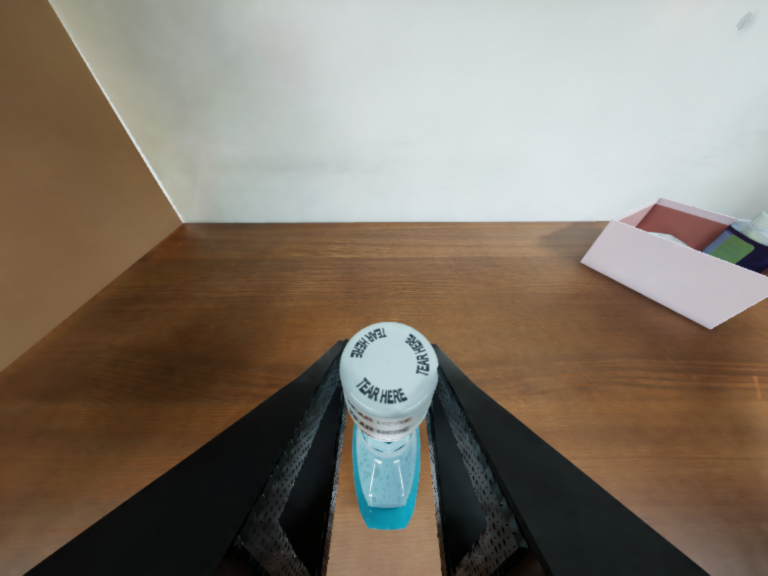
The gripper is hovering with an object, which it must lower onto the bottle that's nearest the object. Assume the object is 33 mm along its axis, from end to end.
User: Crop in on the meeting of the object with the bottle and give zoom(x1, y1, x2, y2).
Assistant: zoom(290, 320, 460, 490)
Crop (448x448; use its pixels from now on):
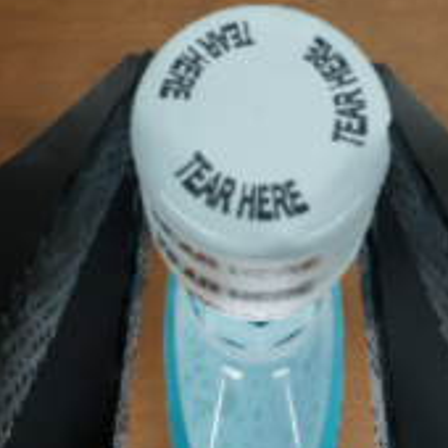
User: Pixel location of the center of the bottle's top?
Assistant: [255, 249]
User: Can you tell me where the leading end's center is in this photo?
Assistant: [257, 202]
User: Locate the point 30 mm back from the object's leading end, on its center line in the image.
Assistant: [260, 117]
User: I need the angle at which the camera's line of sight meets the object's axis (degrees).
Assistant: 18 deg
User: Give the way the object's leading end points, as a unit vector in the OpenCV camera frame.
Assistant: [0.00, 0.68, 0.73]
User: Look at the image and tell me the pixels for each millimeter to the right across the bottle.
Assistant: 5.6
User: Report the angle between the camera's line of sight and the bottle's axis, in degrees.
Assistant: 17 deg
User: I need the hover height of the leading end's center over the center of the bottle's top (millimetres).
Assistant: 20.9 mm
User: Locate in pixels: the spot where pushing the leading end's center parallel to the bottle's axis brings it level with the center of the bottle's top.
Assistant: [255, 247]
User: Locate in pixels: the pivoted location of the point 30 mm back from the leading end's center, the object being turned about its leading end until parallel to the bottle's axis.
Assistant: [261, 106]
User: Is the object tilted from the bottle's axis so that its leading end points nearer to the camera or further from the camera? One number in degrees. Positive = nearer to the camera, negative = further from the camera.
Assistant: -3
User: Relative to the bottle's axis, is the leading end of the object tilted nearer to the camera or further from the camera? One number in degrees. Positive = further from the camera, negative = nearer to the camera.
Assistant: 3
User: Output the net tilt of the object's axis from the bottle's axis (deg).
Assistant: 3 deg
